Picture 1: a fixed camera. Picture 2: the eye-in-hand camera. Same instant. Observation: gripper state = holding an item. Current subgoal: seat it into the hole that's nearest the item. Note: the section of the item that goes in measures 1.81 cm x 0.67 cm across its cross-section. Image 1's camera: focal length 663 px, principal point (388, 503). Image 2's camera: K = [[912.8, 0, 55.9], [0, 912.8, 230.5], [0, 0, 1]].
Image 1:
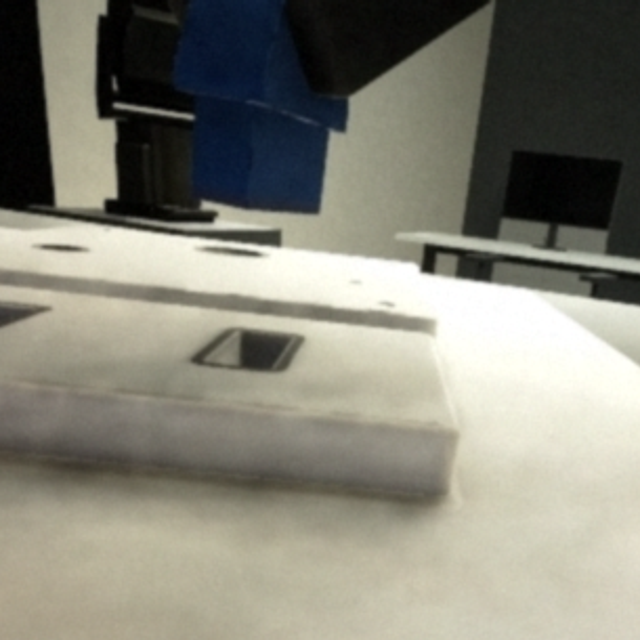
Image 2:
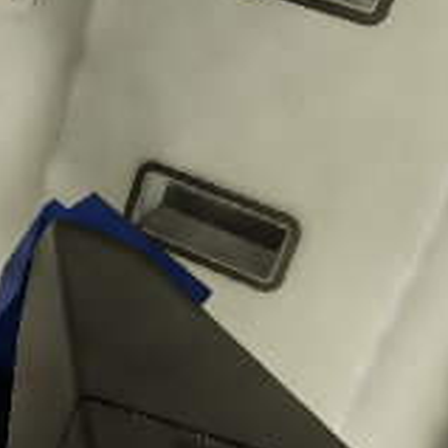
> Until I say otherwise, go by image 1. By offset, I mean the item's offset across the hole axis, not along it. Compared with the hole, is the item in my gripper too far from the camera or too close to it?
It's too close to the camera.
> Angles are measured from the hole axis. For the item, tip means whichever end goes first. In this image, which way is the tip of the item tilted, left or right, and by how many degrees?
Left, 4 degrees
